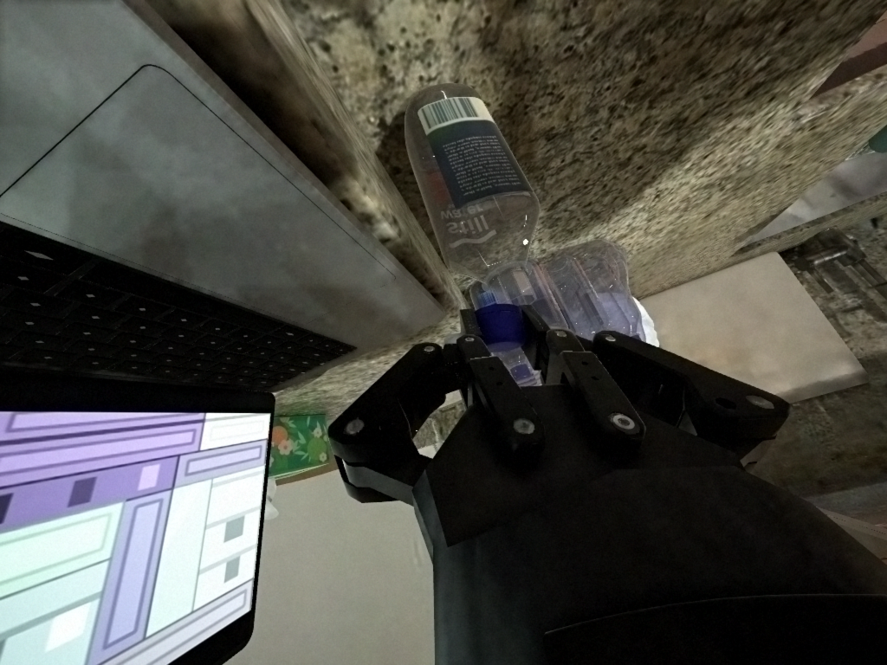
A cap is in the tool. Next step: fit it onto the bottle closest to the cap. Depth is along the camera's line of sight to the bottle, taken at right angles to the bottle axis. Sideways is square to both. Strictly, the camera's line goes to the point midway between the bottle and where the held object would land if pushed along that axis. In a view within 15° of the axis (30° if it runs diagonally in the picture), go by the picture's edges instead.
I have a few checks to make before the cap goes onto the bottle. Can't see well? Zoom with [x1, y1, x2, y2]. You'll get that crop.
[420, 220, 590, 390]
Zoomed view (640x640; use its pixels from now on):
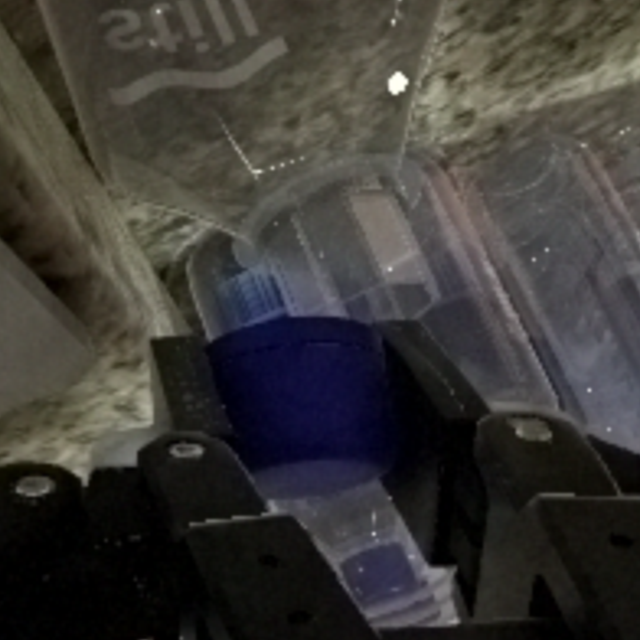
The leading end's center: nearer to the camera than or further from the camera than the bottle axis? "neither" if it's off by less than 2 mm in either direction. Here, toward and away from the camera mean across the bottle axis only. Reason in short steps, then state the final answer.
Leading end at [285, 354], bottle at [370, 317]
Gap along the axis ≈ 3.2 mm
Pushed straight on, it lands at [278, 336]
Its miss has a component of 17.9 px nearer to the camera
Scale that way ≈ 2.38 px/mm
Offset = 17.9 / 2.38 = 7.5 mm
Answer: nearer
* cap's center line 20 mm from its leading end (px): [302, 477]
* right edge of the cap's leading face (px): [381, 335]
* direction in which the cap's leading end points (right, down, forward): [-0.06, -0.95, 0.32]
